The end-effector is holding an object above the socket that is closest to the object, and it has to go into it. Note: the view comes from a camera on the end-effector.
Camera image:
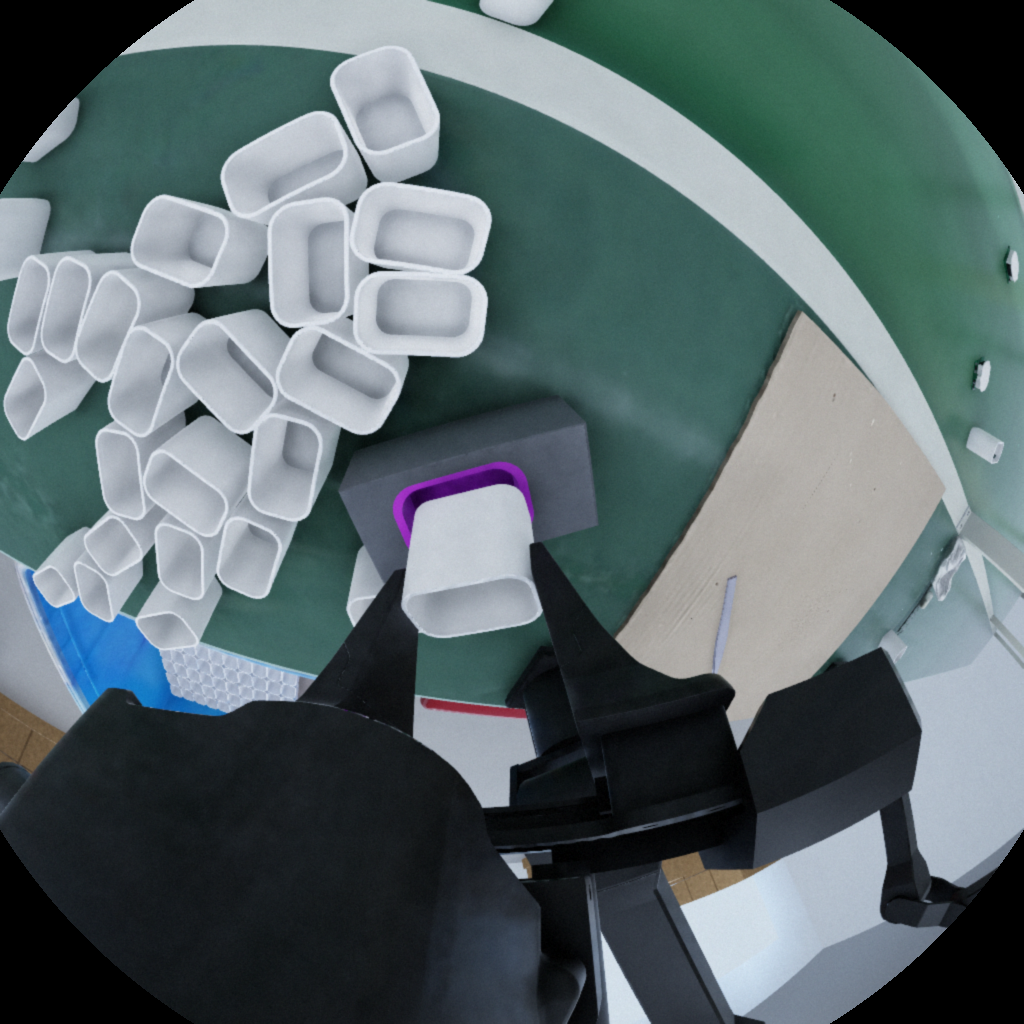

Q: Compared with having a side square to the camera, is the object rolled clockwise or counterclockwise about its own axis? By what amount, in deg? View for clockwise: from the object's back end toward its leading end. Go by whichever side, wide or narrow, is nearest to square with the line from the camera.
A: Counterclockwise, 18 deg
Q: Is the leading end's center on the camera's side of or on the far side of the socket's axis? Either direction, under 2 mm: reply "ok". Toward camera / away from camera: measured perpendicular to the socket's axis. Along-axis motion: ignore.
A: ok
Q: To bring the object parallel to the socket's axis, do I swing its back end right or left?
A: Right
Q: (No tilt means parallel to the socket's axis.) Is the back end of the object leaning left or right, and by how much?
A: Left, 7°
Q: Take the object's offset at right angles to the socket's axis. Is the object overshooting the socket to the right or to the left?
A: right
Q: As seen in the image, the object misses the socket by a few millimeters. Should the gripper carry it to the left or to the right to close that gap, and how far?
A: To the left, 2.9 mm
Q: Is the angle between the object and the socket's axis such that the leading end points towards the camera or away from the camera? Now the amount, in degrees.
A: Towards, 10 deg
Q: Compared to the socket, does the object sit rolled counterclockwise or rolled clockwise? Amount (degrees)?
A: Counterclockwise, 3 deg
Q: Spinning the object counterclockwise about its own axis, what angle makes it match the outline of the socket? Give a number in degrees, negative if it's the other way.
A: -3
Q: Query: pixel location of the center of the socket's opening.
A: (464, 513)
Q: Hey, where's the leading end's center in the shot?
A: (472, 518)
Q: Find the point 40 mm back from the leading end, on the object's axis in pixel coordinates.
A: (472, 605)
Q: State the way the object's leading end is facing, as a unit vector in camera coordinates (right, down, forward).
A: [-0.06, -0.67, 0.74]
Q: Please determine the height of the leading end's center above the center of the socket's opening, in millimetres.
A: 5.2 mm
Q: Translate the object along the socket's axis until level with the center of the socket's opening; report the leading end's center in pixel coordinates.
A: (471, 511)
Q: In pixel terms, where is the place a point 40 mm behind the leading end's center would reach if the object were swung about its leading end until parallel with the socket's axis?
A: (485, 588)
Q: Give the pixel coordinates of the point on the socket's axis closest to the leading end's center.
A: (465, 520)
